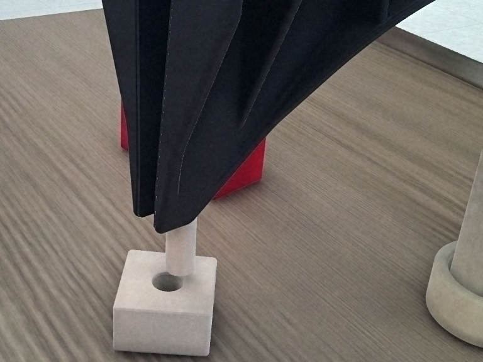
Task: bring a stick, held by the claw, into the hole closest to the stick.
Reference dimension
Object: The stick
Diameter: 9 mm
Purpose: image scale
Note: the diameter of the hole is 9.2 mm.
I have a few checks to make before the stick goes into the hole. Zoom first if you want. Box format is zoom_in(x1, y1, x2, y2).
zoom_in(130, 210, 230, 310)
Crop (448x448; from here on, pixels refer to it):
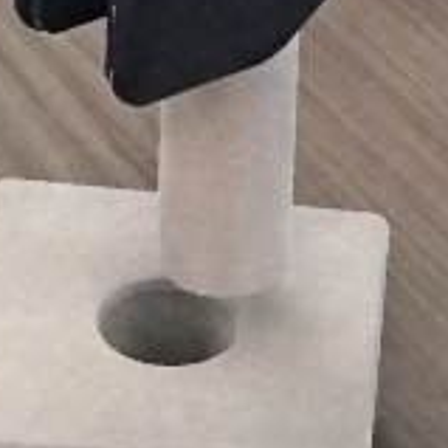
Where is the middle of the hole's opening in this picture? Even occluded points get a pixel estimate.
x=169, y=318
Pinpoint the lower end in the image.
x=223, y=260
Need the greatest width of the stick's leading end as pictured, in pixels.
132 px
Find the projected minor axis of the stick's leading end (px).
80 px
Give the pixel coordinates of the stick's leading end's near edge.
x=222, y=301
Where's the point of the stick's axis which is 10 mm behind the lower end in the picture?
x=227, y=140
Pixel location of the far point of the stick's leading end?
x=225, y=221
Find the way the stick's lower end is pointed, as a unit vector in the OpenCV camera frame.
[-0.06, 0.86, 0.50]
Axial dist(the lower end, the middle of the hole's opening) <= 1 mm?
No
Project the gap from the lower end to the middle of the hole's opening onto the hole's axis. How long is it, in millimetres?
3.5 mm
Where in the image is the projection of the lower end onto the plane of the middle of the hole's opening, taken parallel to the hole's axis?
x=221, y=302
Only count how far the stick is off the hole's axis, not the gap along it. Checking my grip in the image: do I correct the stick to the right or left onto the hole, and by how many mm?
Left, 3.5 mm
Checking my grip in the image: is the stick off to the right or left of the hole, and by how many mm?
Right, 3.5 mm
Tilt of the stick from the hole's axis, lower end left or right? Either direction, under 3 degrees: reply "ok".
ok
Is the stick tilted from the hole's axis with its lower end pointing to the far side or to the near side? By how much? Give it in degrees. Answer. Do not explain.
Far side, 1 degree
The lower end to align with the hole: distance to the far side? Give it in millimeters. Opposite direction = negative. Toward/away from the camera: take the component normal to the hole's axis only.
-2.0
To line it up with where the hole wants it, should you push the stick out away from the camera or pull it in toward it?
Pull in
